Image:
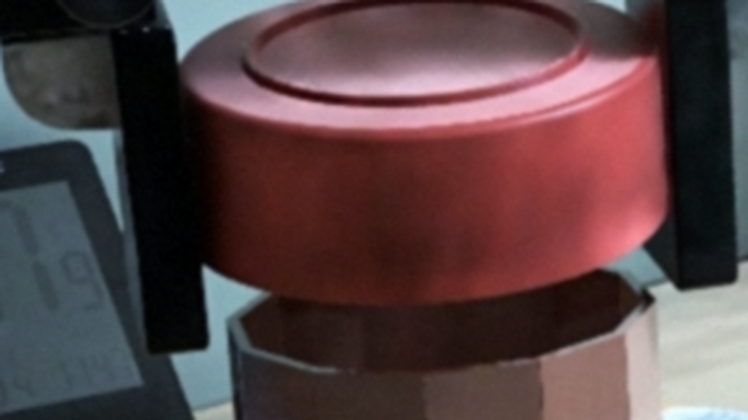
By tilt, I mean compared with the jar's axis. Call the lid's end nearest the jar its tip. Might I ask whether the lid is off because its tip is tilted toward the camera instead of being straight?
No
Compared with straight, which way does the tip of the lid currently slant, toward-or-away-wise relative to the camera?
Away from the camera
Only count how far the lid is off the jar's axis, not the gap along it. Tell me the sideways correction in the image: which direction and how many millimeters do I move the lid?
Right, 1 mm
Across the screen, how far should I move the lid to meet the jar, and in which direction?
1 mm to the right
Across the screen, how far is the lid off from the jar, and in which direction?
1 mm to the left
